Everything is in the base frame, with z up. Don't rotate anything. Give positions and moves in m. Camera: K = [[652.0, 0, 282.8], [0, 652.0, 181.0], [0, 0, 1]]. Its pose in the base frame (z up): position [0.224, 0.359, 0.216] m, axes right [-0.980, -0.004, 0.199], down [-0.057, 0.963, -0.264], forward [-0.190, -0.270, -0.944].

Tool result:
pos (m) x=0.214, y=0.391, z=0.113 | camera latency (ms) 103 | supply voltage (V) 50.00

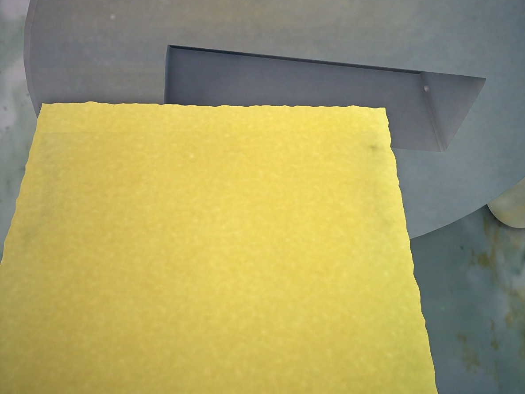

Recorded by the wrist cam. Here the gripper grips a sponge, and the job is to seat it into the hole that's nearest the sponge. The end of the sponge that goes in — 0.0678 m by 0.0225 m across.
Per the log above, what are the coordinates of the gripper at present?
x=0.214, y=0.391, z=0.113
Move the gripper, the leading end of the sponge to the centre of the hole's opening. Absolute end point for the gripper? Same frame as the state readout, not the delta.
x=0.191, y=0.381, z=0.111
